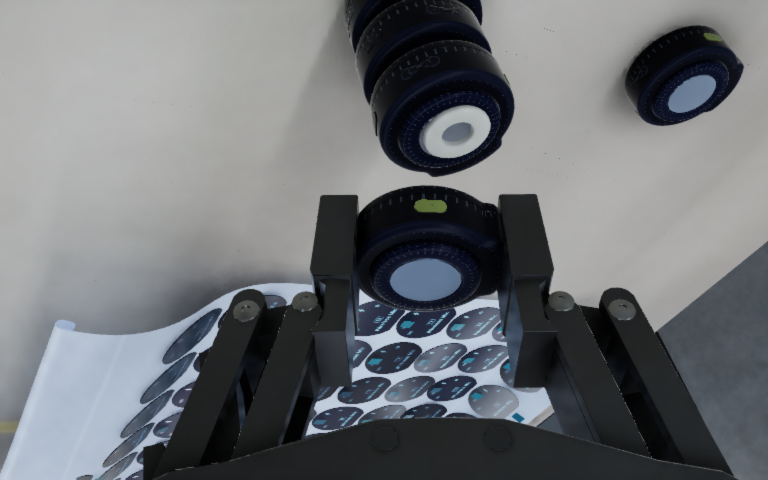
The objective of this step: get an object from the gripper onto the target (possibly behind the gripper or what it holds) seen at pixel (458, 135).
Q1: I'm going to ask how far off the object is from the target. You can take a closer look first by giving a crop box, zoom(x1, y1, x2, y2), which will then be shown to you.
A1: zoom(270, 30, 580, 340)
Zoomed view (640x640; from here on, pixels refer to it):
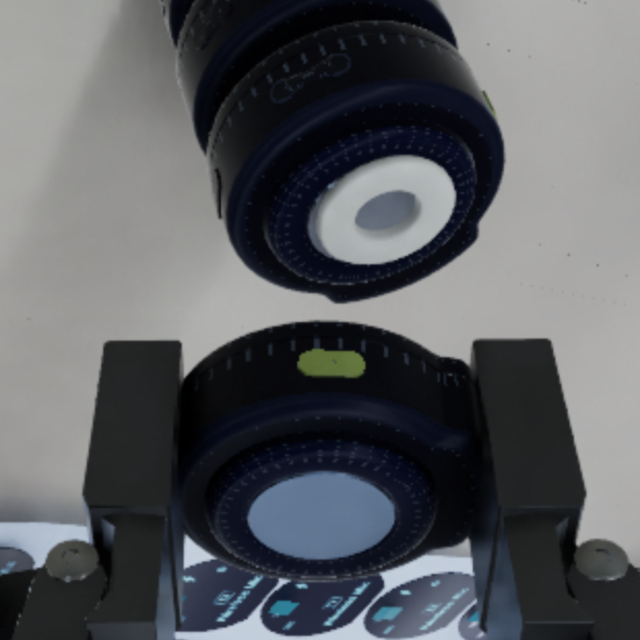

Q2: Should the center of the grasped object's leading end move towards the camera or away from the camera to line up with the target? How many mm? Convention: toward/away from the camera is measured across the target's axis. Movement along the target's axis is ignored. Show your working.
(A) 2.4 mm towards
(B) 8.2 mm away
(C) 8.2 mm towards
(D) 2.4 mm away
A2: Leading end at (327,418), target at (388,217)
Gap along the axis ≈ 14.4 mm
Pushed straight on, it lands at (290,310)
Its miss has a component of 51.1 px away from the camera
Scale that way ≈ 6.24 px/mm
Offset = 51.1 / 6.24 = 8.2 mm
Answer: C

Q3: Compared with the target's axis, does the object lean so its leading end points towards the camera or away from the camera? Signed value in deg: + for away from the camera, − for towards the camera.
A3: 7

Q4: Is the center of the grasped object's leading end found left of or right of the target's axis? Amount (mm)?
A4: left, 12.6 mm

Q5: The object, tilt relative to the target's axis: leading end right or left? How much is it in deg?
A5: right, 13°

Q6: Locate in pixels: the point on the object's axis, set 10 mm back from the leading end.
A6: (330,499)

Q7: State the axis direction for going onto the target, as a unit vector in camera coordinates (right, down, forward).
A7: [-0.23, -0.79, 0.57]

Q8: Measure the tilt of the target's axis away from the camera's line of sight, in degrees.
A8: 50°

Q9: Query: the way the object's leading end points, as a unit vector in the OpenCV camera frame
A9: [0.01, -0.78, 0.62]

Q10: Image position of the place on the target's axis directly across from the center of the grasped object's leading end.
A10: (433,326)
